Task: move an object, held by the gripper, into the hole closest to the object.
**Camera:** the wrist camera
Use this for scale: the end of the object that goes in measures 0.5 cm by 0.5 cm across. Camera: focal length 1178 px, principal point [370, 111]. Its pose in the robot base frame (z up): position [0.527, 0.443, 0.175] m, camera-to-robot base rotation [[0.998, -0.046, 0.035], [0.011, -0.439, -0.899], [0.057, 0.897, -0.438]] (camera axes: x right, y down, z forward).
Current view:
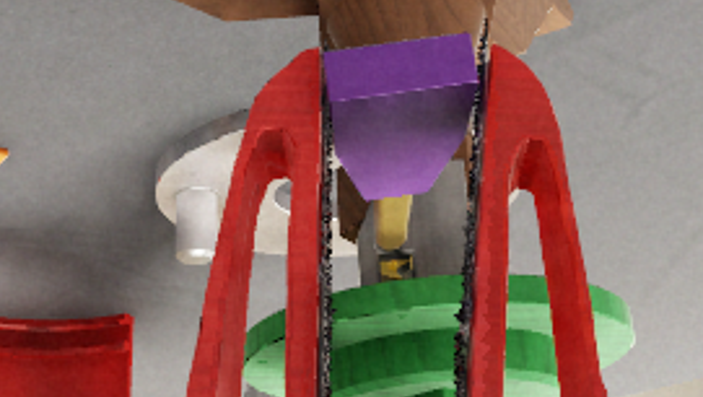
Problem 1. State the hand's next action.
Tilt the object's back end 6° farther from the camera, pivoting on its leading end. Twist it 5° clockwise, as seen from its back end. Shift the object 1.6 mm right and 2.0 mm closer to the camera. Then guide it straight in.
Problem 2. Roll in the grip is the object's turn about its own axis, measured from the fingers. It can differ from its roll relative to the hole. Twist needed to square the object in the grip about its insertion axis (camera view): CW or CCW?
CW
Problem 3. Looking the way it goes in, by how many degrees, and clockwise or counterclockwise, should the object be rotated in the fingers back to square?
It should be rotated 10° clockwise back to square.
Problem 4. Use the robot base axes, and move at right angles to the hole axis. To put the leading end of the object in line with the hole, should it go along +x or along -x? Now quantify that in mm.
+x, 1.3 mm
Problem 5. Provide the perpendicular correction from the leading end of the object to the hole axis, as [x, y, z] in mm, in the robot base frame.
[1.3, 0.0, 2.2]
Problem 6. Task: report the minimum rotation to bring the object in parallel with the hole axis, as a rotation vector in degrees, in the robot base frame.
[-6, 0, -1]
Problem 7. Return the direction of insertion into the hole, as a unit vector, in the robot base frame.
[0.00, -1.00, 0.00]
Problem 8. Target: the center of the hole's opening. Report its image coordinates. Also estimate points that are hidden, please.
[396, 268]
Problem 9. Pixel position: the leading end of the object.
[389, 236]
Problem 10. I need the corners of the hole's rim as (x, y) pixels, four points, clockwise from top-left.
[378, 252], [412, 251], [415, 283], [380, 285]
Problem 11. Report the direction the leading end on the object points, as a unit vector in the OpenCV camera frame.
[0.00, 0.34, 0.94]
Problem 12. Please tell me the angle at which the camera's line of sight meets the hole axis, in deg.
19°
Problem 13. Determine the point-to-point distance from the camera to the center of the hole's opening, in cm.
20.4 cm
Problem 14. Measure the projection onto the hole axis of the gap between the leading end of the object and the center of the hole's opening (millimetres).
10.3 mm
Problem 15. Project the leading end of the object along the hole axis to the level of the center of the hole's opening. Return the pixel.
[388, 256]
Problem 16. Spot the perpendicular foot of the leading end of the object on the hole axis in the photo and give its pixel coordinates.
[398, 248]
